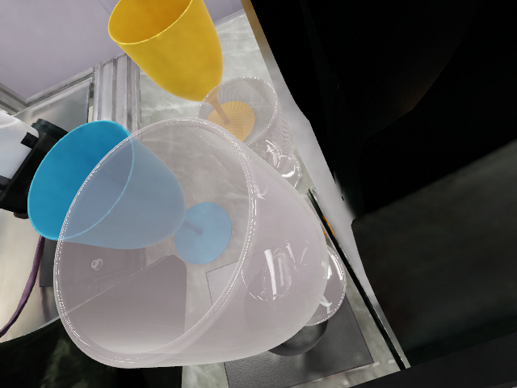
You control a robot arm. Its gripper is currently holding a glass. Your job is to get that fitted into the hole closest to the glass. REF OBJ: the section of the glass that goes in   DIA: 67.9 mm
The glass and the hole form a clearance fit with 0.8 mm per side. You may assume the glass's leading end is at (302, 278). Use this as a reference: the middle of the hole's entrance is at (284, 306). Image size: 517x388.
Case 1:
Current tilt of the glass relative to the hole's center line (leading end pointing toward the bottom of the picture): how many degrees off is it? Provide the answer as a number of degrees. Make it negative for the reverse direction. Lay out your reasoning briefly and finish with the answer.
Leading end at (302, 278)
50 mm back along its center line: (284, 272)
If it were straight, that would be at (291, 274)
The difference has a component of 1.7 px toward the top of the picture
At about 1.63 px/mm, that's 1.7 / 1.63 = 1.0 mm
Its rear end leans asin(1.0 / 50) = 1° that way, so its leading end points toward the bottom of the picture
So: 1
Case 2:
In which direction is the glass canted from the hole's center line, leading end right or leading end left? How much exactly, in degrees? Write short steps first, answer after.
Leading end at (302, 278)
50 mm back along its center line: (284, 272)
If it were straight, that would be at (291, 274)
The difference has a component of 6.5 px left
At about 1.54 px/mm, that's 6.5 / 1.54 = 4.2 mm
Its rear end leans asin(4.2 / 50) = 5° that way, so its leading end points right
So: right, 5°
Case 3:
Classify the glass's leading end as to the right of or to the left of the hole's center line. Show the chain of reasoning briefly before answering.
Leading end at (302, 278), hole at (284, 306)
Gap along the axis ≈ 4.9 mm
Pushed straight in, it lands at (302, 279)
Its miss has a component of 19.7 px right
Scale that way ≈ 1.22 px/mm
Offset = 19.7 / 1.22 = 16.1 mm
So: right
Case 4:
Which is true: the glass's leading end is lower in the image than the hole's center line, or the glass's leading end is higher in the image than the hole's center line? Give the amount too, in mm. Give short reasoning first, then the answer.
Leading end at (302, 278), hole at (284, 306)
Gap along the axis ≈ 4.9 mm
Pushed straight in, it lands at (302, 279)
Its miss has a component of 27.4 px toward the top of the picture
Scale that way ≈ 1.31 px/mm
Offset = 27.4 / 1.31 = 20.9 mm
So: higher, 20.9 mm
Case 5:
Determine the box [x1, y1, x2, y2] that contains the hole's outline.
[244, 262, 328, 356]
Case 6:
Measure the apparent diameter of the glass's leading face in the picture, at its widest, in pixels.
89 px
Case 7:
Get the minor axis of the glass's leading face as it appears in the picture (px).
83 px
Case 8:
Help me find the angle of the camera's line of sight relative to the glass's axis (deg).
13°
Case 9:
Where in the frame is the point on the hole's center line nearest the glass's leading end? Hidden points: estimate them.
(283, 306)
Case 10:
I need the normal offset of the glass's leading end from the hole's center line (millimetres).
26.5 mm
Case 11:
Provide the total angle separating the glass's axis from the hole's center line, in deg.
5°
